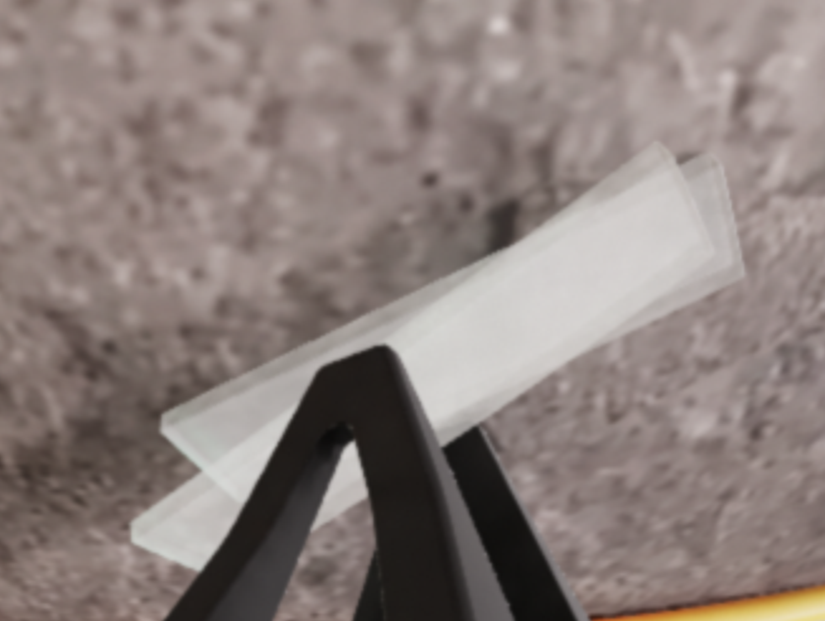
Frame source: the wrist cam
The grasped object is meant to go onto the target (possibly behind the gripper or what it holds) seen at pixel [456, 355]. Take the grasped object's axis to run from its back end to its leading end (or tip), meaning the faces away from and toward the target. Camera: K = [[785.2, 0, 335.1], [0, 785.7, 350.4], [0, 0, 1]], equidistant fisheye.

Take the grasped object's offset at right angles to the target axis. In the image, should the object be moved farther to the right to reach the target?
Yes

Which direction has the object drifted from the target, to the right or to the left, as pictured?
It has drifted to the left.

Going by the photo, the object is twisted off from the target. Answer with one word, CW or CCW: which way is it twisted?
CCW

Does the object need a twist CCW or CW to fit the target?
It needs a 9° twist CW.

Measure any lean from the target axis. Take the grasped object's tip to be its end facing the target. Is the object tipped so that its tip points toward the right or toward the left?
Its tip points toward the left.

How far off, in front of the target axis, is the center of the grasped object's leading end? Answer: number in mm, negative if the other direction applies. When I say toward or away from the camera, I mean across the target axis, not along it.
+2.8

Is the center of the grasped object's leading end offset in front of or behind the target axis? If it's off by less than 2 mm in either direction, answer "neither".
In front

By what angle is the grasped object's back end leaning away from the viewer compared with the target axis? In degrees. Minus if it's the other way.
+4
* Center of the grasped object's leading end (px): [409, 388]
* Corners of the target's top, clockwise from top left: [156, 431], [723, 161], [747, 278], [239, 506]
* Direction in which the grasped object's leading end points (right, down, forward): [-0.24, -0.67, 0.70]
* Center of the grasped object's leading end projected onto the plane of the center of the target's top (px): [403, 358]
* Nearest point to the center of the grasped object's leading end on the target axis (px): [465, 384]
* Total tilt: 9°
